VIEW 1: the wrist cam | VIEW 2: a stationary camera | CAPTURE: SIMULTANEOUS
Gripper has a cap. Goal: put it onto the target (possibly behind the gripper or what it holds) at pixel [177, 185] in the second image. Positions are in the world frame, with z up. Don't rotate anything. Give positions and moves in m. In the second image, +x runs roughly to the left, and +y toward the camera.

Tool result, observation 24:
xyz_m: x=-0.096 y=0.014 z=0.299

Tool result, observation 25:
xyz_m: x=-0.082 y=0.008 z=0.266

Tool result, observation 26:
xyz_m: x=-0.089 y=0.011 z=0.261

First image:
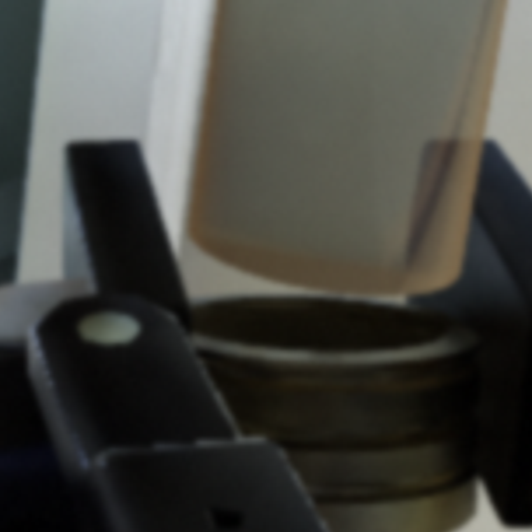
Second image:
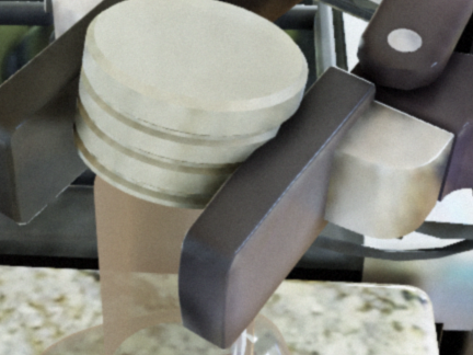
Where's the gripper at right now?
x=-0.089 y=0.011 z=0.261

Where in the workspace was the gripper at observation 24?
x=-0.096 y=0.014 z=0.299

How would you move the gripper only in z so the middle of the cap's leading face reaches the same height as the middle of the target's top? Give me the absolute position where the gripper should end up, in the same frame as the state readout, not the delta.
x=-0.089 y=0.011 z=0.254

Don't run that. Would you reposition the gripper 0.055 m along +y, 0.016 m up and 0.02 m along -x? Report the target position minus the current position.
x=-0.020 y=0.055 z=0.016
